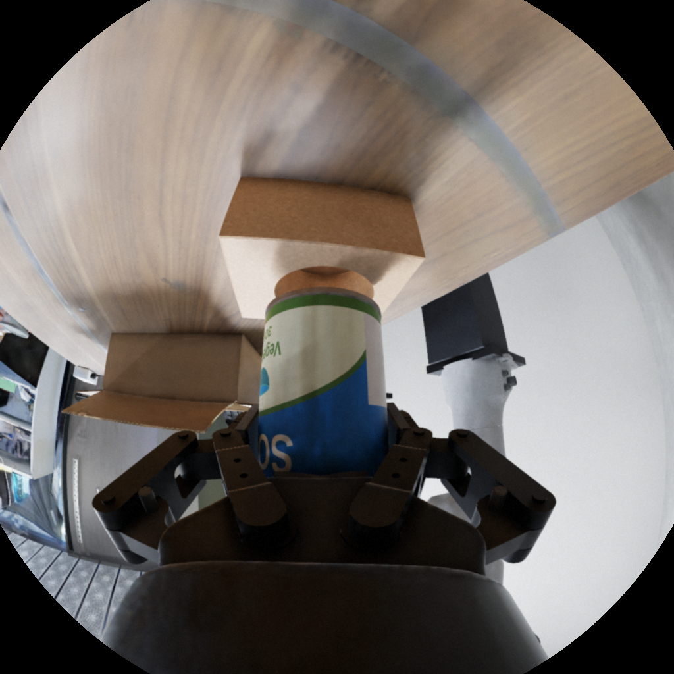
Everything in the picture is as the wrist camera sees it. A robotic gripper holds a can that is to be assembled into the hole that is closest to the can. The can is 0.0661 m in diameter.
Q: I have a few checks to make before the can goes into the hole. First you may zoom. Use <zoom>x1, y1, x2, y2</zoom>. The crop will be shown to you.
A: <zoom>110, 140, 530, 560</zoom>
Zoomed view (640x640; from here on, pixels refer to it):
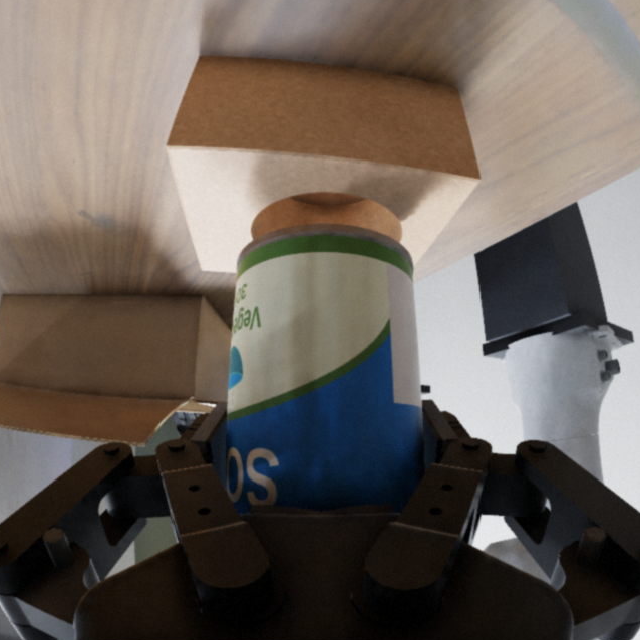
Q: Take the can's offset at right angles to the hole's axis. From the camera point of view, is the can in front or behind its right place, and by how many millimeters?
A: In front, 18 mm
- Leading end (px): (324,270)
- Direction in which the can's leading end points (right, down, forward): [-0.01, -0.93, 0.37]
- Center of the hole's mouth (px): (326,236)
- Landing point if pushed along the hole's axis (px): (326,214)
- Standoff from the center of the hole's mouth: 25 mm
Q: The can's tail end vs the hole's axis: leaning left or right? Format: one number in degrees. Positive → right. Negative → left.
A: +1
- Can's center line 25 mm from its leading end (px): (324,333)
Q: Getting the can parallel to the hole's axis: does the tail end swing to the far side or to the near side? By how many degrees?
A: 1 degree to the far side
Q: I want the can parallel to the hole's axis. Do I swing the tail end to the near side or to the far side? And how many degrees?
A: 1 degree to the far side
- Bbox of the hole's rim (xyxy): [250, 191, 402, 269]
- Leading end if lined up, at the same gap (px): (325,288)
